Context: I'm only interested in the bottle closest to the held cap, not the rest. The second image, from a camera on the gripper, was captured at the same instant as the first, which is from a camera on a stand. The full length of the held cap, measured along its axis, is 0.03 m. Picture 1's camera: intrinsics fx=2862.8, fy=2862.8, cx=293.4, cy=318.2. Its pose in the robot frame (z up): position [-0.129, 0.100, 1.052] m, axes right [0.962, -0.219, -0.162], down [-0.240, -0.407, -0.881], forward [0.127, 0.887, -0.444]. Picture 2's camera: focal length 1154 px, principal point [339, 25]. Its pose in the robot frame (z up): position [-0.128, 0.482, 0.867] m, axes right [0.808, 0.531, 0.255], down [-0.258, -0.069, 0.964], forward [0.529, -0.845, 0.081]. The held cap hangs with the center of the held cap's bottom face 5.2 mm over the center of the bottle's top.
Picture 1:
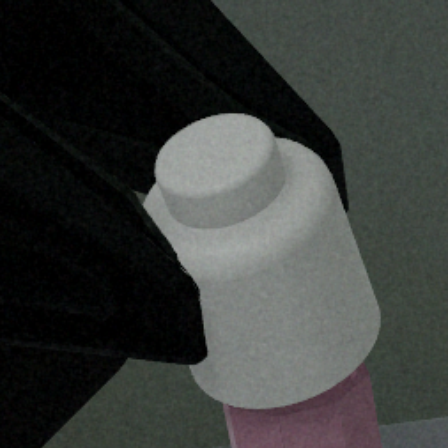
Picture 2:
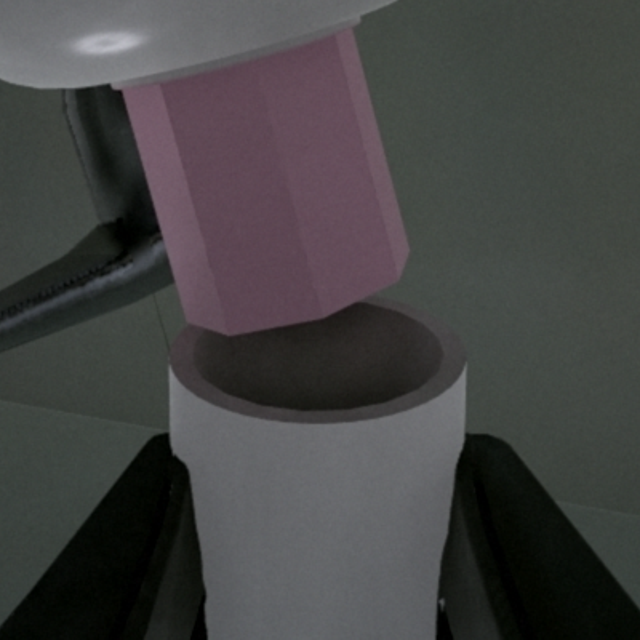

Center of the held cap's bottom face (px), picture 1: [284, 337]
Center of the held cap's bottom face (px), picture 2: [318, 348]
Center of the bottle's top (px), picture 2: [301, 286]
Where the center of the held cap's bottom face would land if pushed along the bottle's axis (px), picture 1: [291, 376]
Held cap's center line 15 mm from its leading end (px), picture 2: [317, 520]
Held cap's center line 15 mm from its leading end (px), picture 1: [248, 245]
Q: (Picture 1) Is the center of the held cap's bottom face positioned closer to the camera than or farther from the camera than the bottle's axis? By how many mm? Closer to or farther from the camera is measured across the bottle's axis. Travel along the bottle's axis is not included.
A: 0.2 mm farther
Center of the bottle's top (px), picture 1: [292, 376]
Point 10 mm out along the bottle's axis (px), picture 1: [279, 303]
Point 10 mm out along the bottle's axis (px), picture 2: [333, 403]
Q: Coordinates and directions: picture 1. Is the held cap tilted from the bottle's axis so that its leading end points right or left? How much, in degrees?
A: 8° right
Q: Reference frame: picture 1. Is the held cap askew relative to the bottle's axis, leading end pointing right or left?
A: Right
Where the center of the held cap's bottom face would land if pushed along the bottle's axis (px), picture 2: [301, 286]
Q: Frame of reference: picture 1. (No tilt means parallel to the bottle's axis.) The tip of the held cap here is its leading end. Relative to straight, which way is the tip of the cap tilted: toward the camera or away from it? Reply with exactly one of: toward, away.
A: away
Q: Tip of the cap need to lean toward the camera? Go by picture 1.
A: Yes
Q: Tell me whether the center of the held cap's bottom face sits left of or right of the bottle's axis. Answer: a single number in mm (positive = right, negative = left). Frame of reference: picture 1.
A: -0.1
